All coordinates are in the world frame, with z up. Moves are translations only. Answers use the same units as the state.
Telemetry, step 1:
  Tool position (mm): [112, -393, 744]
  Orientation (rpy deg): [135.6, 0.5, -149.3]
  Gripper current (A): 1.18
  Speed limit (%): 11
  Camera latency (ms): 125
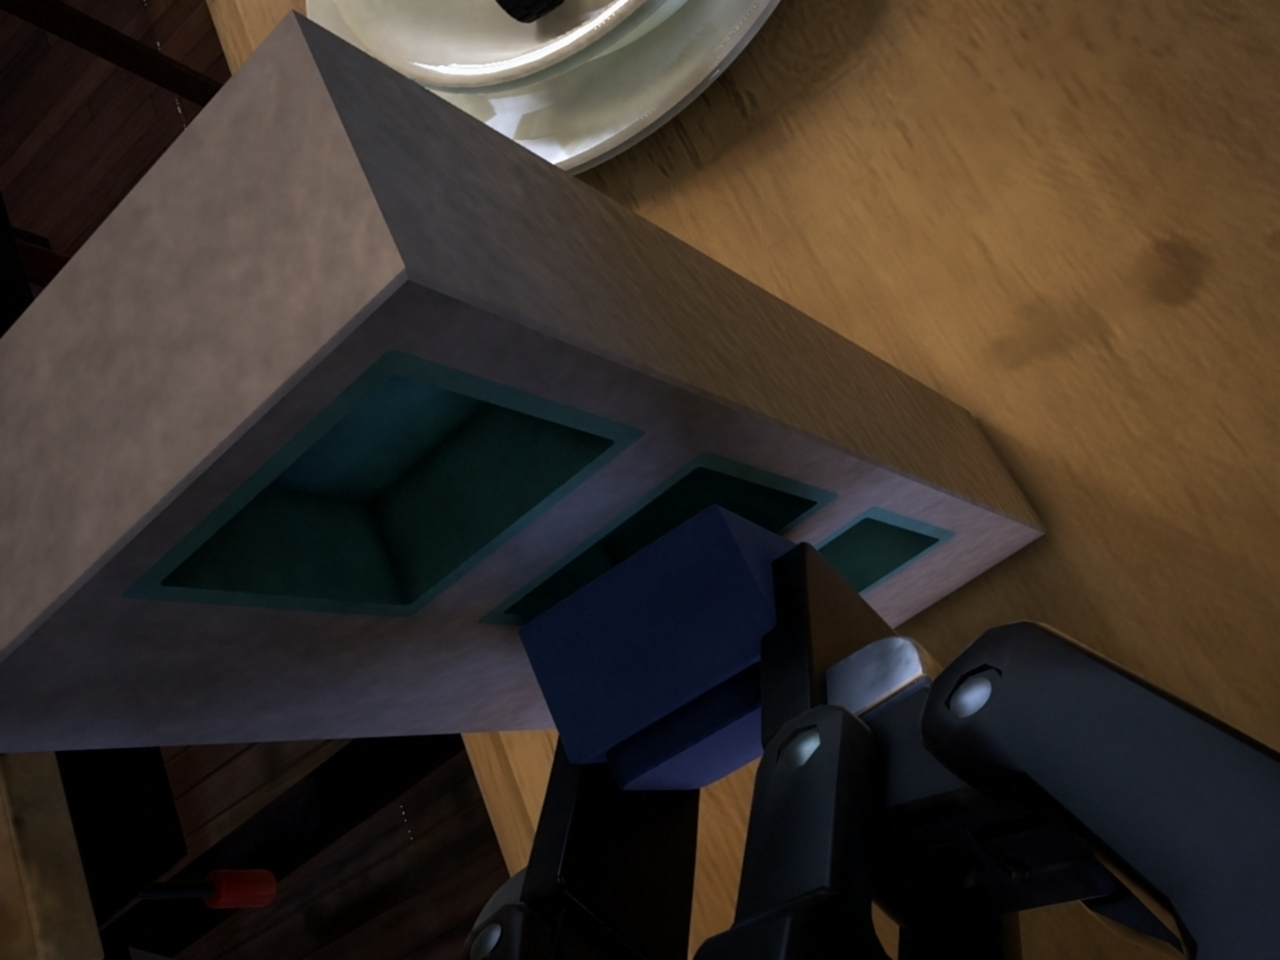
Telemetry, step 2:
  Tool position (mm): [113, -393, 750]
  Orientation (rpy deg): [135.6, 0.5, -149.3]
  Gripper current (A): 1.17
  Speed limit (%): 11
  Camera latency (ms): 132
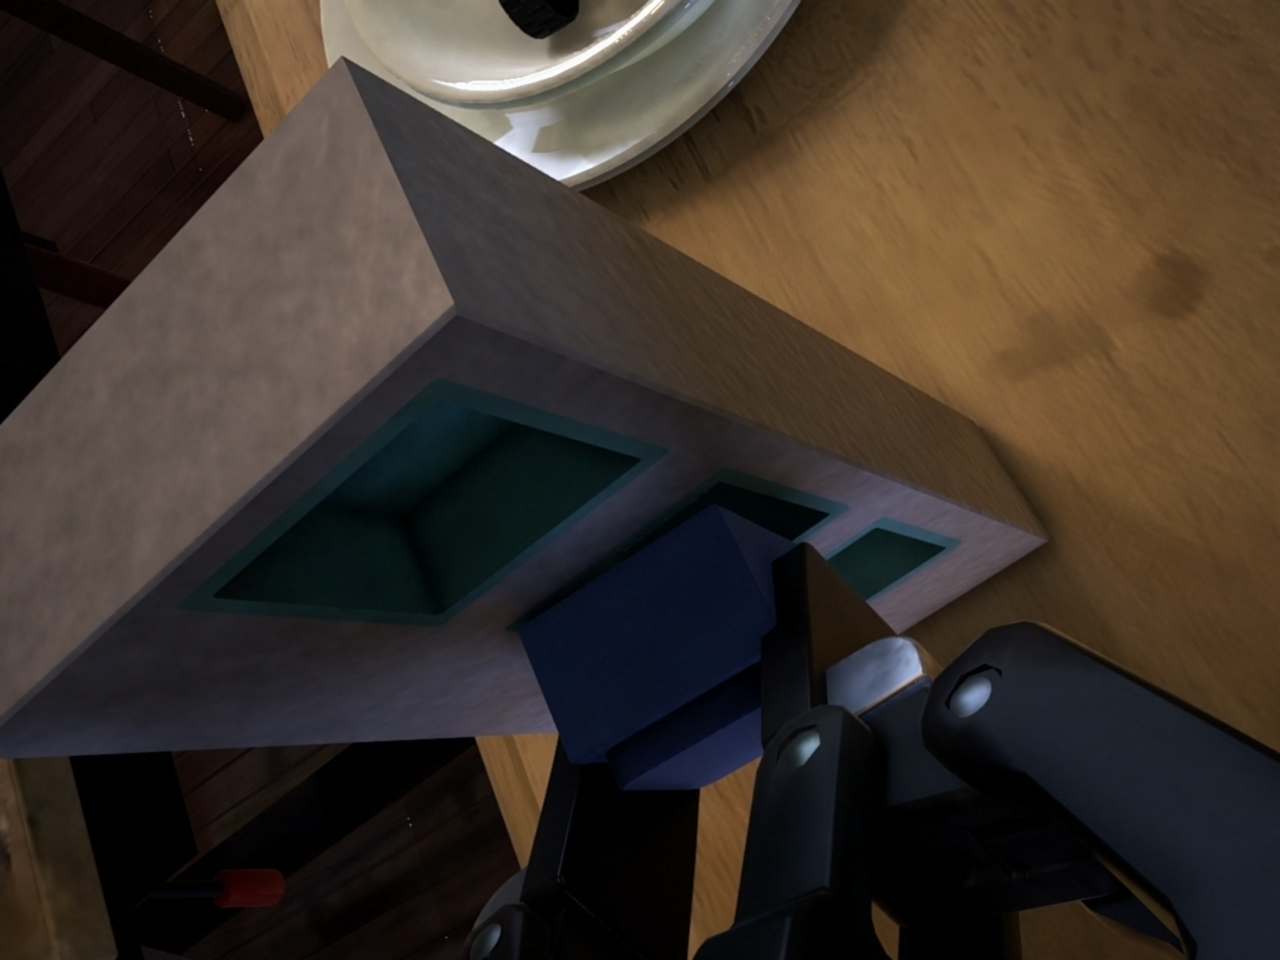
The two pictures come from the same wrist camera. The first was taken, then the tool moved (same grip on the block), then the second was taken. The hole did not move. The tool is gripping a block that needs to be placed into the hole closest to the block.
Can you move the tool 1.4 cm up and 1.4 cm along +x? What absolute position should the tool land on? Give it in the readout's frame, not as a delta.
[127, -393, 764]

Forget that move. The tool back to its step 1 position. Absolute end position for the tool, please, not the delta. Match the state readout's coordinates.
[112, -393, 744]

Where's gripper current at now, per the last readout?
1.17 A
